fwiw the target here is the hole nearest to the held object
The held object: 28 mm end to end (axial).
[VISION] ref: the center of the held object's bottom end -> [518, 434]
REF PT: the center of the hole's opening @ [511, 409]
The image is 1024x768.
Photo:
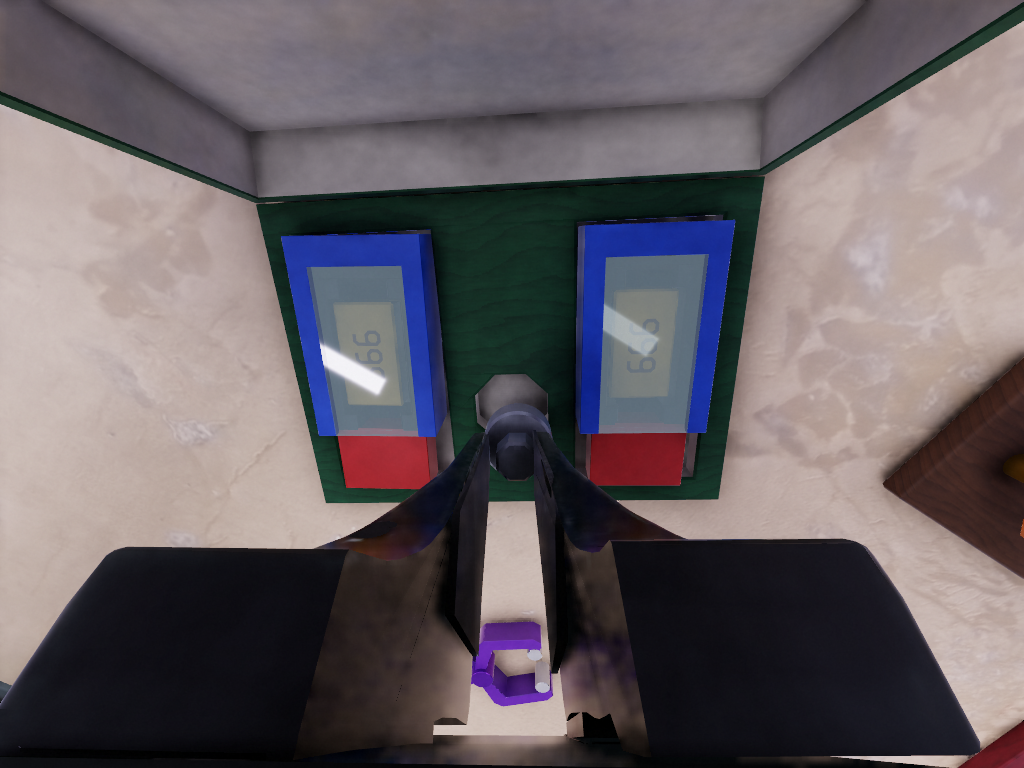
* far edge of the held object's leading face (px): [515, 464]
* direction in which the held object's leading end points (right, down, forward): [0.03, -0.22, 0.97]
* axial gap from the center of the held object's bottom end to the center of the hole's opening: 5.0 mm
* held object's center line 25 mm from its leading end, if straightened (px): [515, 467]
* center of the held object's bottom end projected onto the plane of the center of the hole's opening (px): [518, 428]
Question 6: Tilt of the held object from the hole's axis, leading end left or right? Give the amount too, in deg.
0°
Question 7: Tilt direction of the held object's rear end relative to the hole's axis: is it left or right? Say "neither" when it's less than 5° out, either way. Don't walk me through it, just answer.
neither
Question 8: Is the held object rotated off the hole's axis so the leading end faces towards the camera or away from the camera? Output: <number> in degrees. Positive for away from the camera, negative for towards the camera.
+7
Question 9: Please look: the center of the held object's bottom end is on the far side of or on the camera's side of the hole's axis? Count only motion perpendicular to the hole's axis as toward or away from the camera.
far side
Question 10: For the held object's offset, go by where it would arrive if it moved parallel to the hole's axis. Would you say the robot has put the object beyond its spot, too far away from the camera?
Yes
